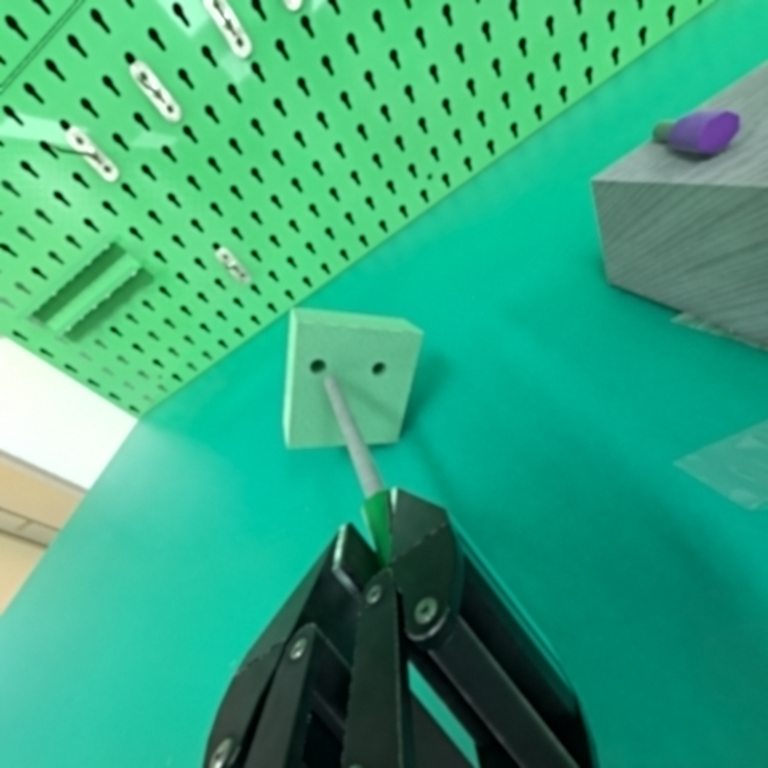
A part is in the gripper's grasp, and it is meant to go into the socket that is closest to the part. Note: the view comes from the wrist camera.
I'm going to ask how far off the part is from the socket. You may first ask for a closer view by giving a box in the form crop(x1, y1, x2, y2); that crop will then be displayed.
crop(280, 330, 380, 430)
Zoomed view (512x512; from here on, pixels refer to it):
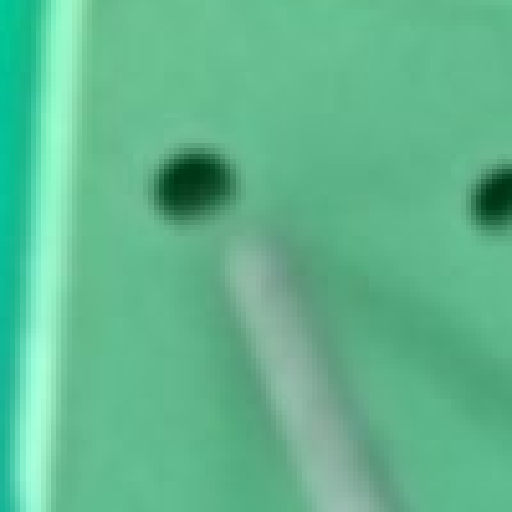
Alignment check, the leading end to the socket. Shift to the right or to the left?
left
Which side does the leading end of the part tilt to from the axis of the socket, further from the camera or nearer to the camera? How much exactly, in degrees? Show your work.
If it were straight, the part would be seen about 27° from end-on
It's seen about 33° from end-on
Its back end leans 33 - 27 = 6° further from the camera, so its leading end points nearer to the camera
Final answer: 6° nearer
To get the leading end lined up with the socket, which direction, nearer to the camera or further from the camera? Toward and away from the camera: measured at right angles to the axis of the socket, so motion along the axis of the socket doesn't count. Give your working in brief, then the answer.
Leading end at [254, 247], socket at [195, 189]
Gap along the axis ≈ 11.8 mm
Pushed straight in, it lands at [236, 208]
Its miss has a component of 33.4 px further from the camera
Scale that way ≈ 7.34 px/mm
Offset = 33.4 / 7.34 = 4.6 mm
Final answer: nearer
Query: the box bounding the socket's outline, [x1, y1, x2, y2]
[151, 148, 239, 229]
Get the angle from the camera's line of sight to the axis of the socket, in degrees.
25
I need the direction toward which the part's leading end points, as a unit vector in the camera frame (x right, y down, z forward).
[-0.34, -0.52, 0.78]
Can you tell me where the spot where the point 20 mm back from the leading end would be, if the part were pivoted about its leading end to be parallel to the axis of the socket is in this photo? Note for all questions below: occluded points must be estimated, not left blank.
[289, 323]
